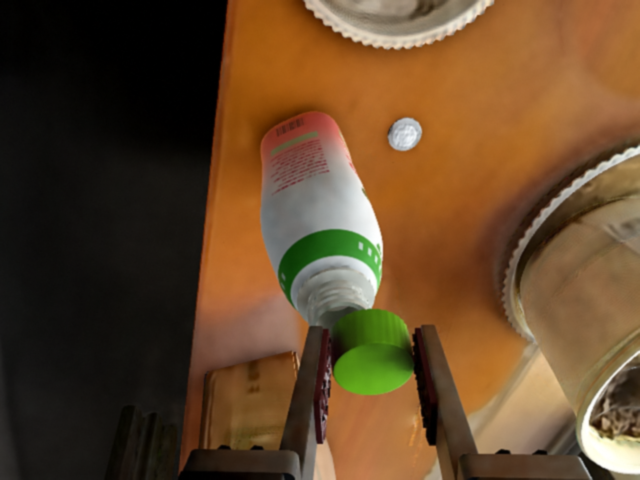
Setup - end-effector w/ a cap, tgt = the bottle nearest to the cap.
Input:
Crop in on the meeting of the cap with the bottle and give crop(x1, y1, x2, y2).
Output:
crop(260, 210, 440, 390)
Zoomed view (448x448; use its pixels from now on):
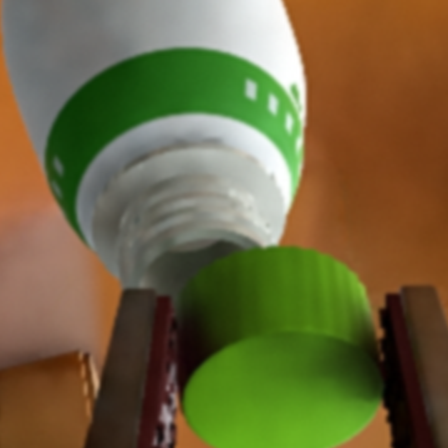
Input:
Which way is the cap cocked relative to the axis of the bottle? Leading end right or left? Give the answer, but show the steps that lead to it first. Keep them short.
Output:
Leading end at [269, 316]
10 mm back along its center line: [277, 366]
If it were straight, that would be at [282, 365]
The difference has a component of 4.9 px left
At about 6.6 px/mm, that's 4.9 / 6.6 = 0.7 mm
Its rear end leans asin(0.7 / 10) = 4° that way, so its leading end points right
Final answer: Right
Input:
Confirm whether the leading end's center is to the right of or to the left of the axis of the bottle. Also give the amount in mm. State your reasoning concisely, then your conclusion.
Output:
Leading end at [269, 316], bottle at [201, 285]
Gap along the axis ≈ 8.2 mm
Pushed straight on, it lands at [259, 280]
Its miss has a component of 57.6 px right
Scale that way ≈ 6.07 px/mm
Offset = 57.6 / 6.07 = 9.5 mm
Final answer: Right, 9.5 mm
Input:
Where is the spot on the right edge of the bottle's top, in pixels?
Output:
[275, 268]
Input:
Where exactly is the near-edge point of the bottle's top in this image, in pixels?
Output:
[187, 231]
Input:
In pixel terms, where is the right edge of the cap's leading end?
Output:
[368, 299]
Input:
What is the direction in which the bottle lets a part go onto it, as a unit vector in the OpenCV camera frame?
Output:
[-0.11, -0.55, 0.83]
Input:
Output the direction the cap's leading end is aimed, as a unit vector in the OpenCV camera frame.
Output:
[-0.04, -0.58, 0.81]
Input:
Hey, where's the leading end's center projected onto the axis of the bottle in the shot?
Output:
[209, 322]
